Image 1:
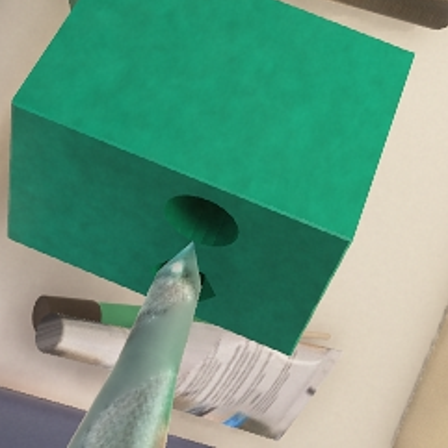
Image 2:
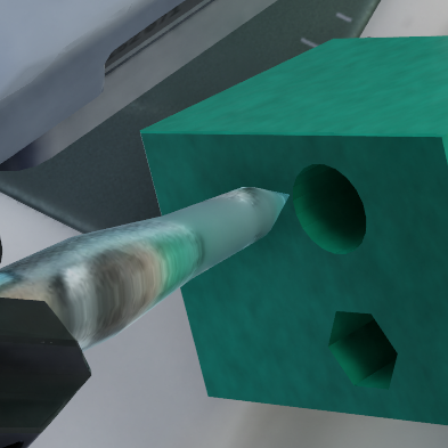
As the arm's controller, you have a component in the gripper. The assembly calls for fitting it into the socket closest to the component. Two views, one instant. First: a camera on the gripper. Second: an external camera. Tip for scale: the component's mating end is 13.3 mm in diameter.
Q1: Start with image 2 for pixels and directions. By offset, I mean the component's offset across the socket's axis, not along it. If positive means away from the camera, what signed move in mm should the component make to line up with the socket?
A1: +2.5 mm
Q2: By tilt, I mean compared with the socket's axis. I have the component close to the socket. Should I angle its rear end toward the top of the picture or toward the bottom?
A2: Bottom
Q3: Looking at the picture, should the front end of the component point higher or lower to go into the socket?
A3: higher
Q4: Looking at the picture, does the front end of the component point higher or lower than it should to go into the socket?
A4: lower
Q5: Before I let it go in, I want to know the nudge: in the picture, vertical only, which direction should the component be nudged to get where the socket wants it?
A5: Down
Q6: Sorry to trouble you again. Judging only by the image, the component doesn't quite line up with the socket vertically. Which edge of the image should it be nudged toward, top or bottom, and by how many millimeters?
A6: Bottom, 4.8 mm
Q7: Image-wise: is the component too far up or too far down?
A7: Too far up
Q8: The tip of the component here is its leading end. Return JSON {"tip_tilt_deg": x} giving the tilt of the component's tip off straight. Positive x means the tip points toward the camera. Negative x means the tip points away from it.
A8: {"tip_tilt_deg": -5}
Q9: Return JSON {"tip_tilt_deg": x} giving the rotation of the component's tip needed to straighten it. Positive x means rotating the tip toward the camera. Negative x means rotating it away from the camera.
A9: {"tip_tilt_deg": 5}
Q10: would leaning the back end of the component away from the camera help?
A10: yes
